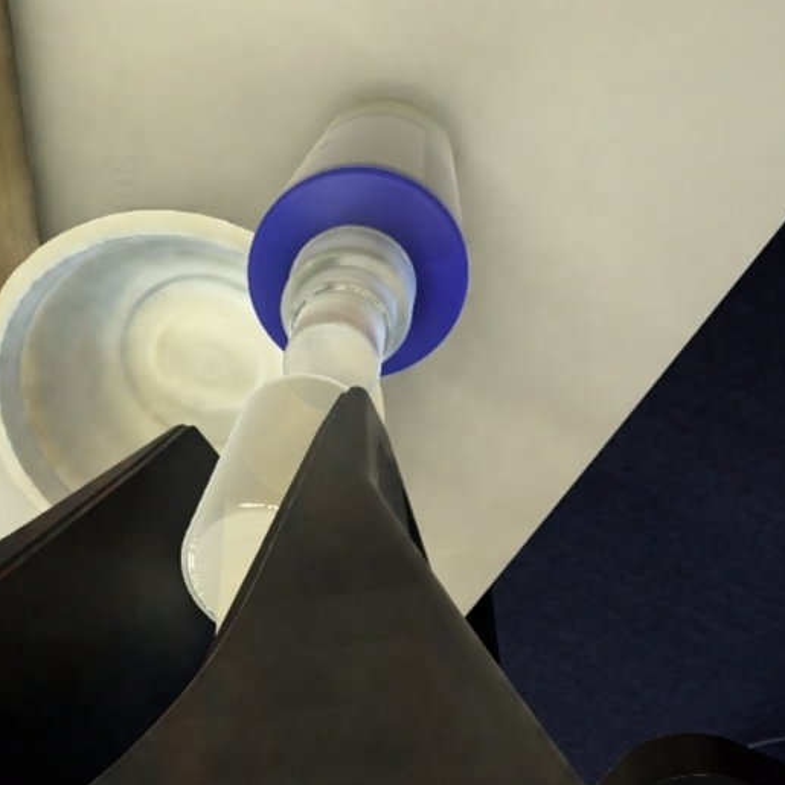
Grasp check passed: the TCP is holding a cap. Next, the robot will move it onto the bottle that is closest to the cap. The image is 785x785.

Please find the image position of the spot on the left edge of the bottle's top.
[282, 356]
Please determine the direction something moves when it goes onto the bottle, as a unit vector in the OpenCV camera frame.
[0.20, -0.43, 0.88]
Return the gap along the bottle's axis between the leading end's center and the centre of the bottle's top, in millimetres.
23.2
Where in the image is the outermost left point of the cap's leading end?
[237, 420]
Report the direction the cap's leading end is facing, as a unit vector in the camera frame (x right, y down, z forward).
[0.21, -0.43, 0.88]
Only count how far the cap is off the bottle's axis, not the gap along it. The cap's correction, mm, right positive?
0.7 mm
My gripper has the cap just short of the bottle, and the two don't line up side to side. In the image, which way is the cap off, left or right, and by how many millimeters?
Left, 0.7 mm
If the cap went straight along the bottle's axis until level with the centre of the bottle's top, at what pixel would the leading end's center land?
[323, 377]
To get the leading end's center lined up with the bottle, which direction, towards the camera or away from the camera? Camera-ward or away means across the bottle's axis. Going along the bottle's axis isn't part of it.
Towards
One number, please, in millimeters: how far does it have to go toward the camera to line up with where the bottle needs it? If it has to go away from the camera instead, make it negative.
+1.9 mm
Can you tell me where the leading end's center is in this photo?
[307, 439]
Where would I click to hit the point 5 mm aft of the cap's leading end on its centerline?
[302, 456]
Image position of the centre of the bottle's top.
[330, 368]
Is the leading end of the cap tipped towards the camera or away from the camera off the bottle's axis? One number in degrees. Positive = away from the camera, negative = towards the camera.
0
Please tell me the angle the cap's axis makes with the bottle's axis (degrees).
1
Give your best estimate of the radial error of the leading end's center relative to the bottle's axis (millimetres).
2.1
